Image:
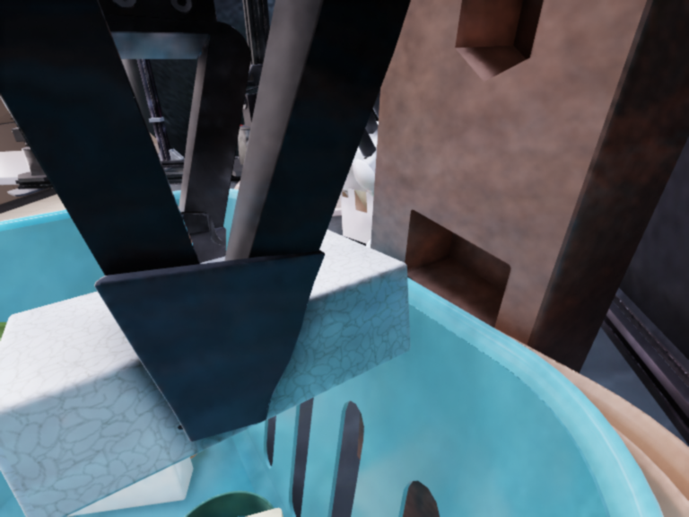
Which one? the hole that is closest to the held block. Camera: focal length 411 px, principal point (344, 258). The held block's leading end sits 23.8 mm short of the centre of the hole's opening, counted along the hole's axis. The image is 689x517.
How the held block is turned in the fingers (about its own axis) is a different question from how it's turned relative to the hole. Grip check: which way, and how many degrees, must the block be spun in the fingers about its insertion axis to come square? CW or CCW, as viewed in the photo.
CCW 9°
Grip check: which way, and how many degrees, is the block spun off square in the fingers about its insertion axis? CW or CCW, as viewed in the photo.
CW 9°
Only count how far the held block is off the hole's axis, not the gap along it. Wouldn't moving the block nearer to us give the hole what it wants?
Yes
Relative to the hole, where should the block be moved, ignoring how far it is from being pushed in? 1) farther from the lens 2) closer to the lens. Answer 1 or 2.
2
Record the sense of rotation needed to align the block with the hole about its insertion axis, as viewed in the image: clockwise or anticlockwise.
clockwise
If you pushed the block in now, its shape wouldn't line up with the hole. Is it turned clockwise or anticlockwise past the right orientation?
It's turned anticlockwise past it.
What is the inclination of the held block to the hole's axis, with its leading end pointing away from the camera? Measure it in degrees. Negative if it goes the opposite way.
0
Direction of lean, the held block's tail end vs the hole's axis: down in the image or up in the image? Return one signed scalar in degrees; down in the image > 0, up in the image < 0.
0
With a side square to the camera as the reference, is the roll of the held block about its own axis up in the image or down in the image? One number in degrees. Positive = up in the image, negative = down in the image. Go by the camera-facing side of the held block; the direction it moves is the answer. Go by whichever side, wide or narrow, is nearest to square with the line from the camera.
-29
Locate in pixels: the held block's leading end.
(365, 283)
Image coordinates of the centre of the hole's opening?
(448, 269)
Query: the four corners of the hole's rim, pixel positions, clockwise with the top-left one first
(411, 208), (511, 266), (491, 339), (403, 272)
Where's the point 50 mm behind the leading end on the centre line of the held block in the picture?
(139, 365)
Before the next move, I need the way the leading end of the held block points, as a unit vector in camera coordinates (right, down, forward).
[0.85, -0.27, 0.46]
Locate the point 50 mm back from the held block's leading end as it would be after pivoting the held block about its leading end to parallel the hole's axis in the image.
(139, 365)
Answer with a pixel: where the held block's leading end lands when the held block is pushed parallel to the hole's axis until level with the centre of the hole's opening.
(439, 256)
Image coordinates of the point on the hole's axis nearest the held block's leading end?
(374, 298)
